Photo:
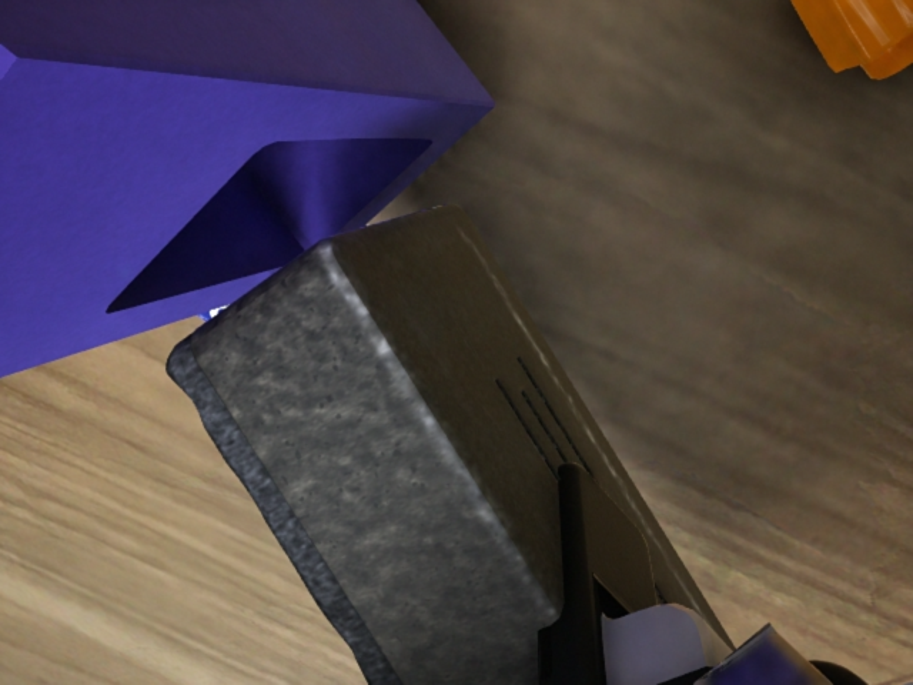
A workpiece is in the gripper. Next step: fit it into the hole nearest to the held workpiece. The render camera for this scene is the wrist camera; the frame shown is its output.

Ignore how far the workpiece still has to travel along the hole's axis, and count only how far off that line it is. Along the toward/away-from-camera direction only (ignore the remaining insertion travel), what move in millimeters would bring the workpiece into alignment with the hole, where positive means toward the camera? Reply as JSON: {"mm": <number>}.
{"mm": 5.0}
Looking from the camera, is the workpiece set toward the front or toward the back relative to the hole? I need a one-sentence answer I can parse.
It is set toward the back.
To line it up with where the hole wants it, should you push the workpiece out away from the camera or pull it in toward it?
Pull in
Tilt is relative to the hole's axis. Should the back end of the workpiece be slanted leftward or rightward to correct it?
It should be slanted rightward.
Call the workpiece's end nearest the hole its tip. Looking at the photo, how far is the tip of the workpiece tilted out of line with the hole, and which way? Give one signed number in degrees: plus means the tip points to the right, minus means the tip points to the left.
5°
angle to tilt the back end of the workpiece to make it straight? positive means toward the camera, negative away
+4°
